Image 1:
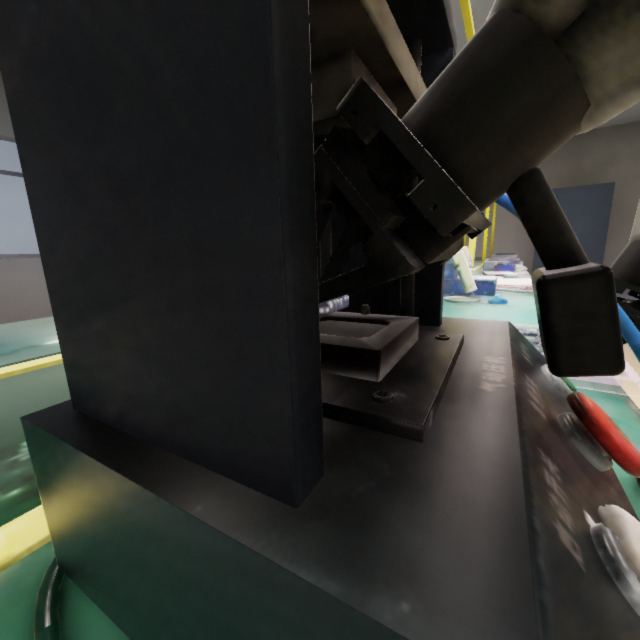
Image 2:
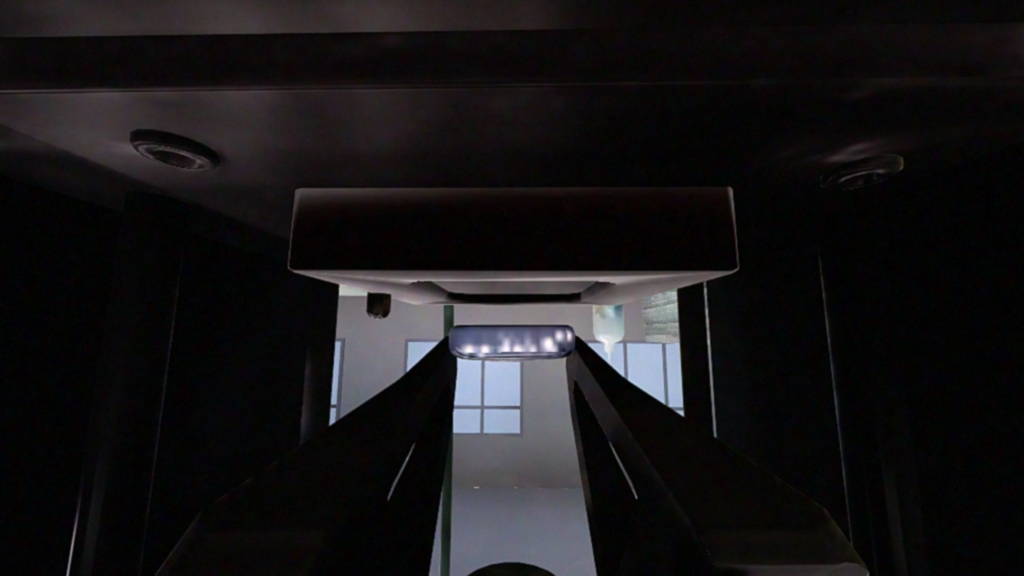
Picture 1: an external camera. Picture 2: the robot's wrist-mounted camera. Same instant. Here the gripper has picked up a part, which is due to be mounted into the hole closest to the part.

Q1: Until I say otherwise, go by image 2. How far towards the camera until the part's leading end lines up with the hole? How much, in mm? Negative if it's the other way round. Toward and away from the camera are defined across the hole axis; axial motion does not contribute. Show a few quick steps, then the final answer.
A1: Image 2: leading end at [510, 325], hole at [513, 294]
Image 1: leading end at [309, 308], hole at [341, 324]
Let g be the gap along the axis, d the offset away from image 2's camera, and s the offset to the right in image 2
s ≈ -0.9 mm
In image 2 it looks 10.9 mm out along the axis: 0.99 g + 0.11 d = 10.9
In image 1 it looks -20.6 mm across the axis (right is positive): -0.89 d - 0.46 s = -20.6
Solving: g = 8.4 mm, d = 23.6 mm
Answer: 23.6
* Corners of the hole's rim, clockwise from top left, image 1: [284, 329], [323, 314], [394, 320], [367, 338]
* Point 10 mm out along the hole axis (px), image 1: [341, 308]
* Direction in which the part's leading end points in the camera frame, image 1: [0.04, 0.98, 0.21]
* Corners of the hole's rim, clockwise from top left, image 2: [397, 280], [627, 281], [581, 302], [448, 302]
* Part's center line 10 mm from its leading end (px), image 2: [510, 355]
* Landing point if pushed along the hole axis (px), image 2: [510, 302]
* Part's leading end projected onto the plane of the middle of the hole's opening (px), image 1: [310, 321]
